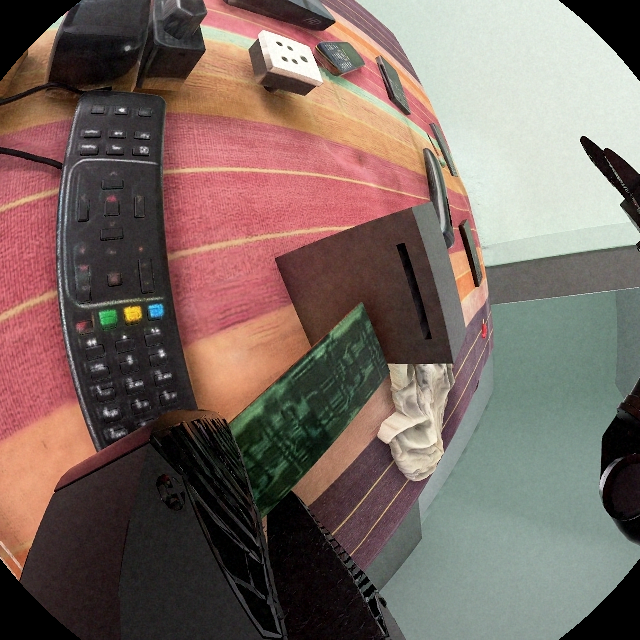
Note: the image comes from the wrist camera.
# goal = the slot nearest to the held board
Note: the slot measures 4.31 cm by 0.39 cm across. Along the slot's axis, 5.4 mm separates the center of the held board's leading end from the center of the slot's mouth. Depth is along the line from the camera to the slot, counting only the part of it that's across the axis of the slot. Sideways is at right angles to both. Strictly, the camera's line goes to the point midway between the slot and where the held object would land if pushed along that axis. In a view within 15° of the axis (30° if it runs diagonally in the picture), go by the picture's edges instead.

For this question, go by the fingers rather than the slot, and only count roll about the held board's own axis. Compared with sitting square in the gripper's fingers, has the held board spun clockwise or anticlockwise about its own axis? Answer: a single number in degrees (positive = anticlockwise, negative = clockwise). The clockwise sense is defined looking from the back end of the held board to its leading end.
-1
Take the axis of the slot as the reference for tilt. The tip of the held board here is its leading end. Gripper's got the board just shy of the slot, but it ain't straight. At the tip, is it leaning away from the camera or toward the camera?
Toward
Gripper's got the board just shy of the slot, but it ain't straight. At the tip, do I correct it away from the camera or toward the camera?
Away
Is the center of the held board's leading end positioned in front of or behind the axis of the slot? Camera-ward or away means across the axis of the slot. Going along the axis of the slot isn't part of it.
behind
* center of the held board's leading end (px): (376, 339)
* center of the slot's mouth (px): (415, 293)
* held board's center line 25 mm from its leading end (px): (345, 375)
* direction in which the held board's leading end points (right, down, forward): [0.63, -0.55, 0.54]
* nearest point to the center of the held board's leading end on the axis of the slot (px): (411, 298)
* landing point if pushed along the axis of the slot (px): (382, 333)
